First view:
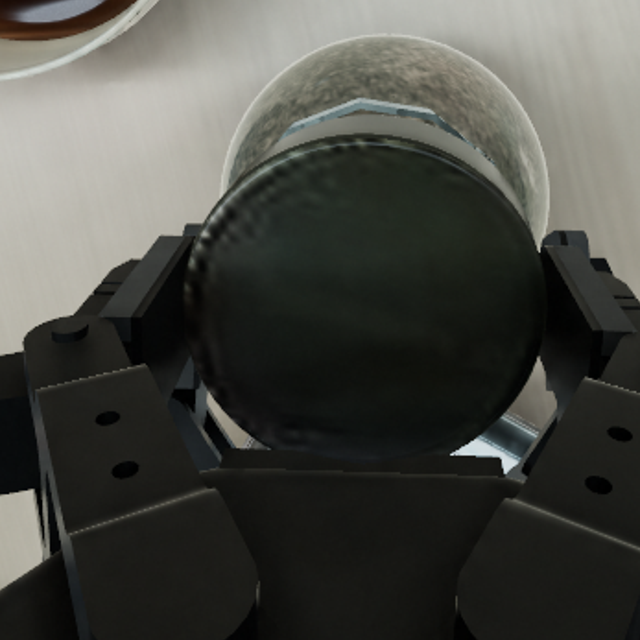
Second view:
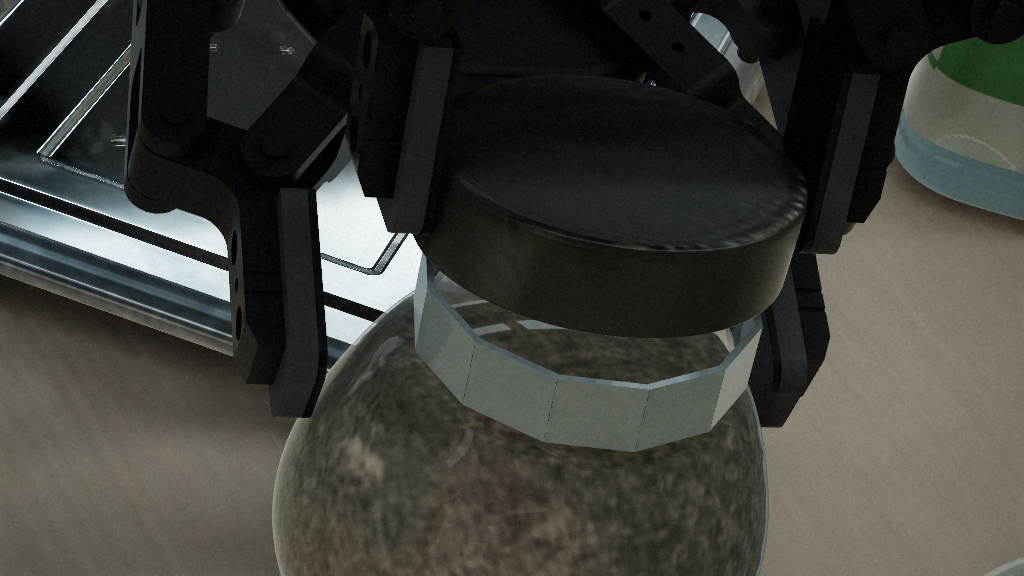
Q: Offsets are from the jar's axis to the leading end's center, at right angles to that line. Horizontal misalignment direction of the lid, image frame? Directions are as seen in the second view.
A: left

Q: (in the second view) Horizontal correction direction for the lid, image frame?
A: right

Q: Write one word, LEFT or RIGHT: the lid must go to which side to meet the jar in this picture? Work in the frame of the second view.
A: RIGHT

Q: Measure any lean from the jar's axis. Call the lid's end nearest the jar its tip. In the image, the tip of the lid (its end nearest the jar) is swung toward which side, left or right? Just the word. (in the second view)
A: right

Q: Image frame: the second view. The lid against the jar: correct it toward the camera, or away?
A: toward the camera

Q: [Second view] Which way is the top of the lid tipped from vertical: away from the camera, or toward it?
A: away

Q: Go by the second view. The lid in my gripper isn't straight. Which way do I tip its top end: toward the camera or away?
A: Toward the camera.

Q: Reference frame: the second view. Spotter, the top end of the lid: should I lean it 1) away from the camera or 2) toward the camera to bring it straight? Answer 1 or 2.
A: 2
